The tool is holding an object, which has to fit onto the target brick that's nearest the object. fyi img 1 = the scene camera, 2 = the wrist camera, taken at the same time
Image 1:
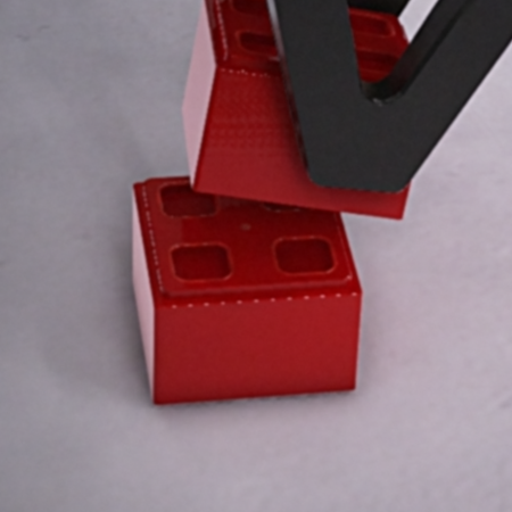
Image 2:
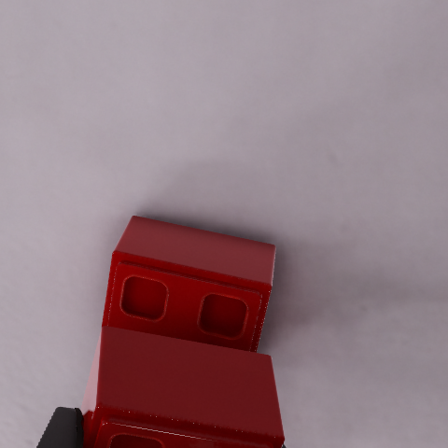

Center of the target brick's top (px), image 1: (245, 226)
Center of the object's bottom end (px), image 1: (289, 163)
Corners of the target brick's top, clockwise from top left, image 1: (141, 176), (323, 165), (354, 278), (161, 291)
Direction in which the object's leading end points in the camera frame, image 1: [-0.21, 0.90, 0.39]
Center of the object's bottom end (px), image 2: (167, 399)
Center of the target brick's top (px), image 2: (176, 341)
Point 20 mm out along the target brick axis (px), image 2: (160, 398)
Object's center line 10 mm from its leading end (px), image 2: (168, 441)
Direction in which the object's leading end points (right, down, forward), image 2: [0.06, -0.56, 0.82]
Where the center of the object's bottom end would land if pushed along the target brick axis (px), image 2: (175, 369)
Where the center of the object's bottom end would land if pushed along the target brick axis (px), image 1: (286, 220)

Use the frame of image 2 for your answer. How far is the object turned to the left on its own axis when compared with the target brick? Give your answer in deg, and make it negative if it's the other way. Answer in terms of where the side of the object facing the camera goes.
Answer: -5

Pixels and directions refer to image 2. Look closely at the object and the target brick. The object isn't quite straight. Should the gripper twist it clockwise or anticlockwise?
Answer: anticlockwise

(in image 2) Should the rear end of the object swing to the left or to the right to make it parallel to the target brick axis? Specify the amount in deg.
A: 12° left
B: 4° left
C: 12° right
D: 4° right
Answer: A

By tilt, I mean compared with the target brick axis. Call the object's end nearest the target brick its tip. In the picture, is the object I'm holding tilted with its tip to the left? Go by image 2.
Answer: Yes

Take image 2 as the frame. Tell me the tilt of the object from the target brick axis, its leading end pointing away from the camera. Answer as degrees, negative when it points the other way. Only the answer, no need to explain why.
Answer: -10

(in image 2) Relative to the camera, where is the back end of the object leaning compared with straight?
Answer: Away from the camera

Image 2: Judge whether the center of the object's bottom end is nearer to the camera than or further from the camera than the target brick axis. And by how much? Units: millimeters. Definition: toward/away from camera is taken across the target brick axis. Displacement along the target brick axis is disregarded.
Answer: Further, 6.3 mm

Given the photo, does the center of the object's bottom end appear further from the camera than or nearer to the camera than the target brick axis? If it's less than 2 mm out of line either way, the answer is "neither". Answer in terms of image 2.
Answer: Further
